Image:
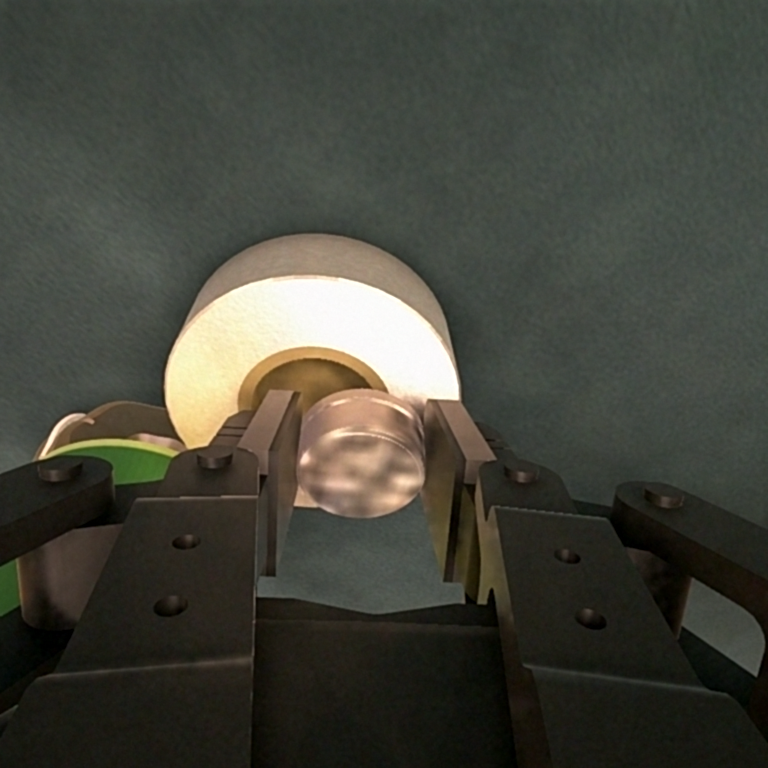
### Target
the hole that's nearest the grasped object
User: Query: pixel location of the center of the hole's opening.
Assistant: (315, 410)
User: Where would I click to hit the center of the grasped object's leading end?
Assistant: (361, 437)
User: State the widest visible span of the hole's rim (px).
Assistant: 127
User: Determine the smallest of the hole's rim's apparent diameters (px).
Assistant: 97
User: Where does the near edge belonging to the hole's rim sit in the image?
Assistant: (316, 358)
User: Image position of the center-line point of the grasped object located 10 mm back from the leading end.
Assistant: (361, 469)
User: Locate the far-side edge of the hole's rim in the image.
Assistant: (314, 456)
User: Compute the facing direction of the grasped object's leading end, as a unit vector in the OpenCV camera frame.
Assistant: [-0.02, -0.60, 0.80]
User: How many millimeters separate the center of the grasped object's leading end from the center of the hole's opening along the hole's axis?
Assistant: 5.2 mm
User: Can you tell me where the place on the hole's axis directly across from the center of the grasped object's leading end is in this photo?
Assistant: (313, 425)
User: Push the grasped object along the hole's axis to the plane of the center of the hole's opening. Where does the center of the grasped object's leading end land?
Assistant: (361, 422)
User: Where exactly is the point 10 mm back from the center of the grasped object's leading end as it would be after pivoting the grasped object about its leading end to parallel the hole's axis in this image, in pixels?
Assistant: (361, 469)
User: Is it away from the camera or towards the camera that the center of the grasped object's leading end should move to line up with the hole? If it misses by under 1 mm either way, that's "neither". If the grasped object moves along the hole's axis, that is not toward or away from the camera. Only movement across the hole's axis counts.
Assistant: towards
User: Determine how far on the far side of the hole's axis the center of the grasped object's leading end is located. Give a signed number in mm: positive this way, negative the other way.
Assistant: 3.0
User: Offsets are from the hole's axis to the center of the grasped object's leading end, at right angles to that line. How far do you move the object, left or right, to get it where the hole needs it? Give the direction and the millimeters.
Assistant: 10.8 mm left
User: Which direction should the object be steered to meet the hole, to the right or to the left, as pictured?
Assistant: It should be steered to the left.
